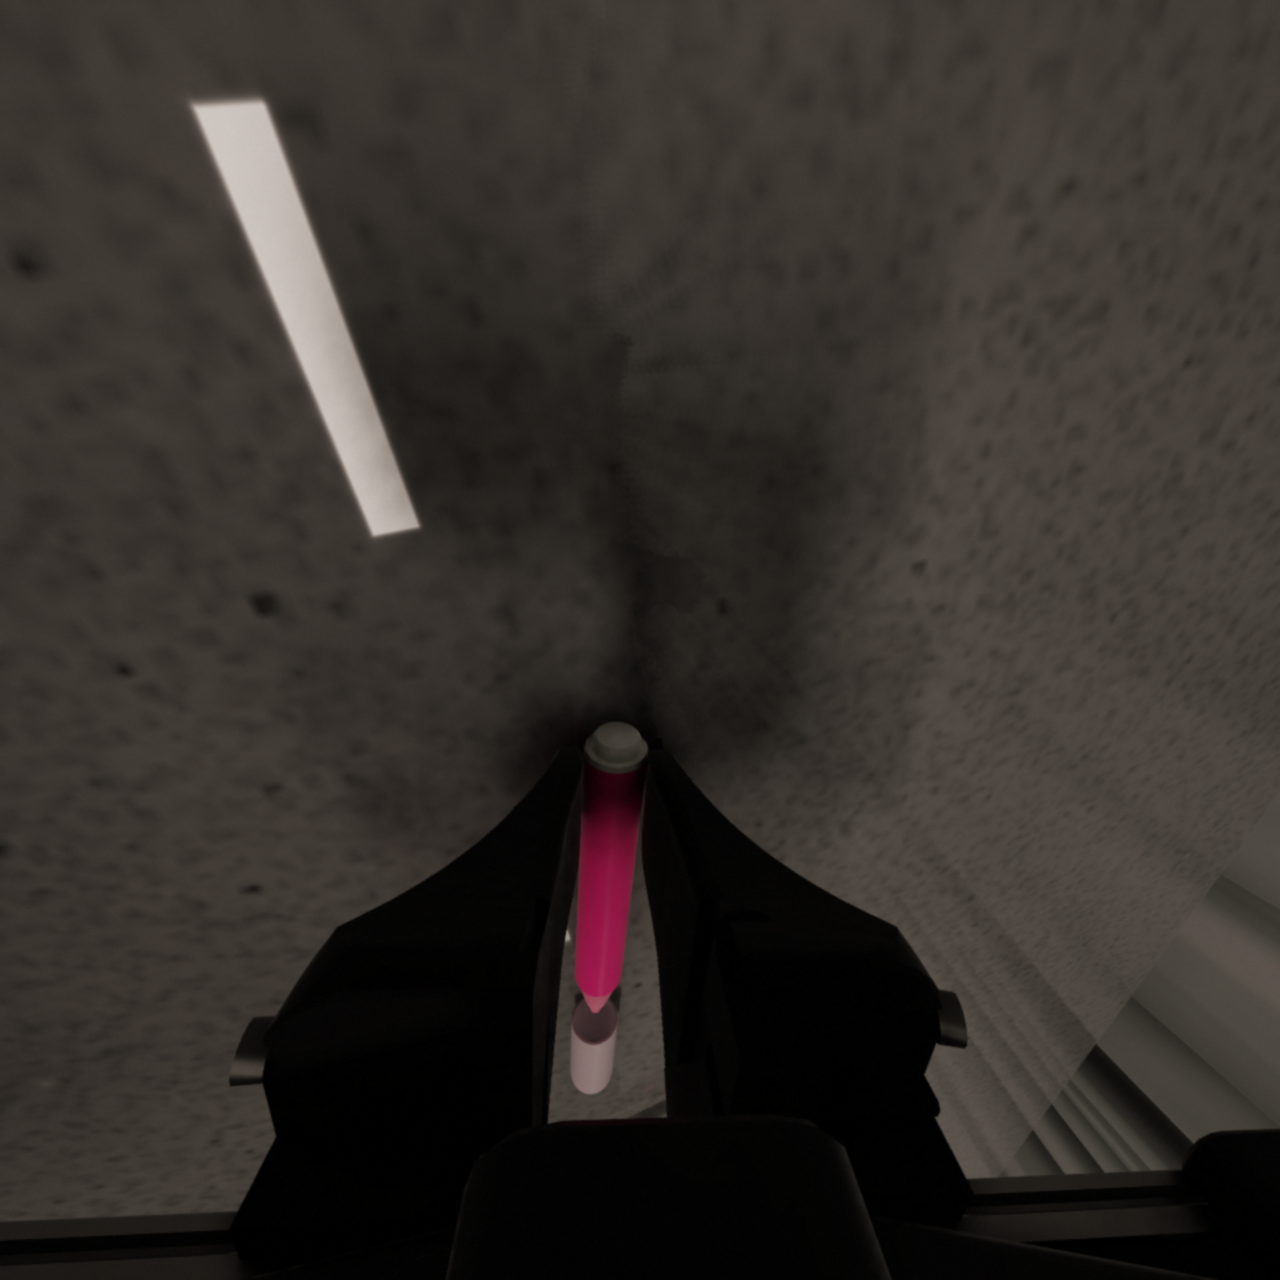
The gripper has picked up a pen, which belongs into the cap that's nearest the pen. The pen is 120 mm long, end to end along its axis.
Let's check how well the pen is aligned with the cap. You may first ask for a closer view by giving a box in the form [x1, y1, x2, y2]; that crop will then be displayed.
[530, 960, 650, 1080]
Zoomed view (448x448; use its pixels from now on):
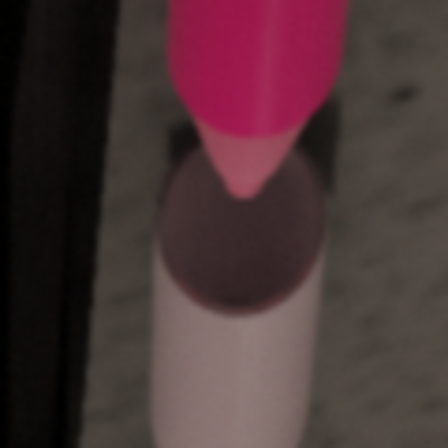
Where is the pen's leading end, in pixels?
(244, 182)
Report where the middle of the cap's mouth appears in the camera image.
(242, 214)
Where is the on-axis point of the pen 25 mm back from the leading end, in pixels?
(256, 26)
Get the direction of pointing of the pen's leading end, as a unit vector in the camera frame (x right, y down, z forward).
[-0.09, 0.89, 0.44]
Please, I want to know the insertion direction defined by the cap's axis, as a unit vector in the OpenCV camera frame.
[-0.08, 0.89, 0.44]
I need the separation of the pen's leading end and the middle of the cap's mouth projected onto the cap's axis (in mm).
1.3 mm
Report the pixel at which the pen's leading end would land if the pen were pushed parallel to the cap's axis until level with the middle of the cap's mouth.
(243, 190)
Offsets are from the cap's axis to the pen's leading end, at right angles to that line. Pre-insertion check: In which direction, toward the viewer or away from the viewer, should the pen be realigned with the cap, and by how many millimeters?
Toward the viewer, 2.0 mm
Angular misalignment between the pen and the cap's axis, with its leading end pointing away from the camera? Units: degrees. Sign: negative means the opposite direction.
0
